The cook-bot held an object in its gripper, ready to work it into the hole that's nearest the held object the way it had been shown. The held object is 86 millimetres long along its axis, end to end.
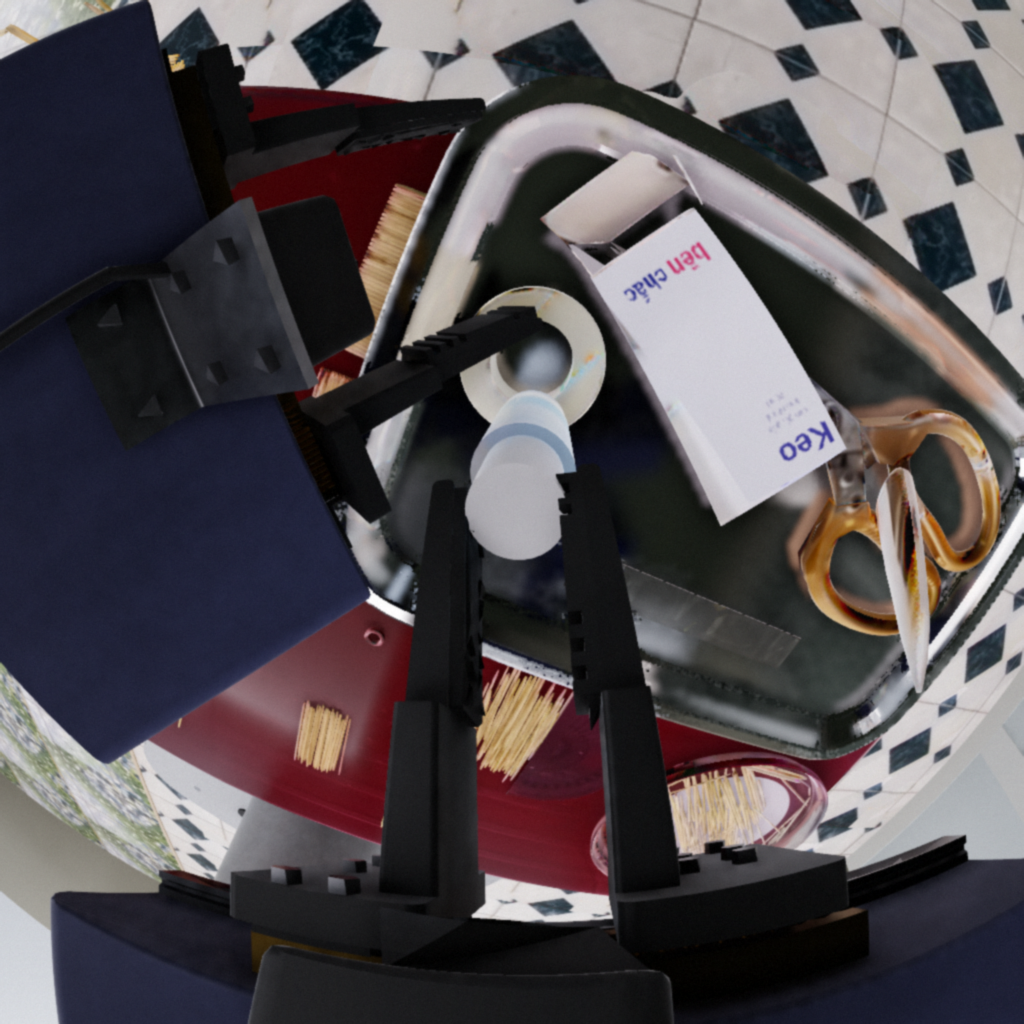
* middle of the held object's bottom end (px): (532, 422)
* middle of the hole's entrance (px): (531, 362)
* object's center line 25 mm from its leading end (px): (529, 438)
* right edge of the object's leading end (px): (566, 423)
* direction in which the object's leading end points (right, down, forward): [0.07, -0.33, 0.94]
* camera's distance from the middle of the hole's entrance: 16.7 cm

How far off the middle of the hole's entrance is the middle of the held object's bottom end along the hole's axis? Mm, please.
Unclear from nearly end-on: roughly 0 to 11 mm. A look from the side would settle it.
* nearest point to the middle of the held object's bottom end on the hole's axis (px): (530, 364)
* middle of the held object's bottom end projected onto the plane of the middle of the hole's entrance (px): (533, 419)

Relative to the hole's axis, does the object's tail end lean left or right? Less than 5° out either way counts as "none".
none

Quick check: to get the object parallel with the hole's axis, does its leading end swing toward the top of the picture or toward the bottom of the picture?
up

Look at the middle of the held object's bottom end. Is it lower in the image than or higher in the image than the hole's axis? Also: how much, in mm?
18.9 mm lower

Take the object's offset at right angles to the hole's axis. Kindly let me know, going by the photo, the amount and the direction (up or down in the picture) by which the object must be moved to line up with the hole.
Up, 18.9 mm
